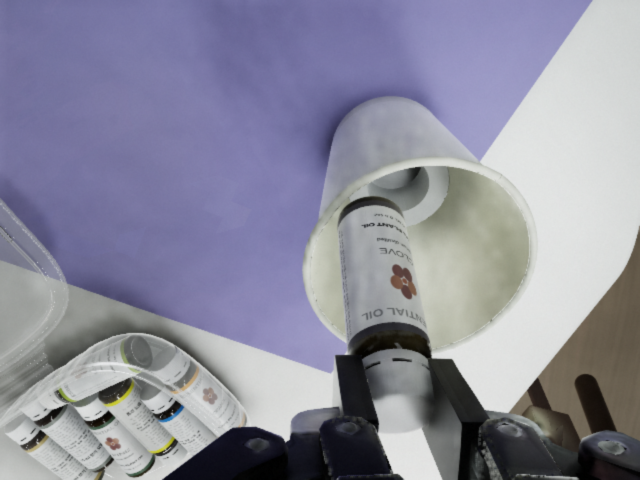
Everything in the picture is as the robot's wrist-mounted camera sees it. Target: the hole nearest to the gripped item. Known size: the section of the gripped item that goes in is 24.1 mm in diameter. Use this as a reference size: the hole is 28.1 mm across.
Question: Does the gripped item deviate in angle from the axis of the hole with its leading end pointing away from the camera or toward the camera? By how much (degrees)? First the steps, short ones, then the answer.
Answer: If it were straight, the gripped item would be seen about 32° from end-on
It's seen about 42° from end-on
Its back end leans 42 - 32 = 10° away from the camera, so its leading end points toward the camera
So: 10° toward
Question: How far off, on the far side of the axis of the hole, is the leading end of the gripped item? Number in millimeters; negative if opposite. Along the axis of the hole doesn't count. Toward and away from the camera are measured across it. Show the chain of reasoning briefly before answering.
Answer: Leading end at (370, 219), hole at (398, 185)
Gap along the axis ≈ 56.1 mm
Pushed straight in, it lands at (360, 152)
Its miss has a component of 39.7 px toward the camera
Scale that way ≈ 2.02 px/mm
Offset = 39.7 / 2.02 = 19.7 mm
So: -19.7
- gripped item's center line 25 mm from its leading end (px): (377, 270)
